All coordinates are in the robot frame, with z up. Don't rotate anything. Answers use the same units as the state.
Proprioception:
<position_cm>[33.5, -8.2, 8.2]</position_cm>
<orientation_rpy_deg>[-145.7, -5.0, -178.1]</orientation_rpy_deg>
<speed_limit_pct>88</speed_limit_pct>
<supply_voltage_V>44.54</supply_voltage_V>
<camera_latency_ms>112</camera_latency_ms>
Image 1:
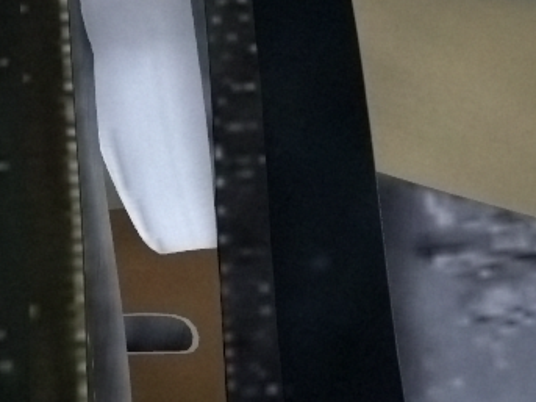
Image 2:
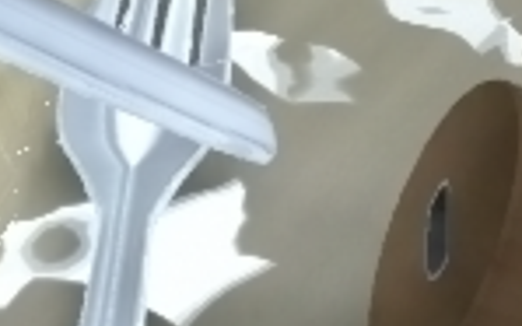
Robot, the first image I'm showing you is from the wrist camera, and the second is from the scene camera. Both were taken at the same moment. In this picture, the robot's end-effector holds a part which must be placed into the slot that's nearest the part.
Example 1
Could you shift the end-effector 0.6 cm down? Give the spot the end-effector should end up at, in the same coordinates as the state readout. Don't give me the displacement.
[33.5, -8.2, 7.6]
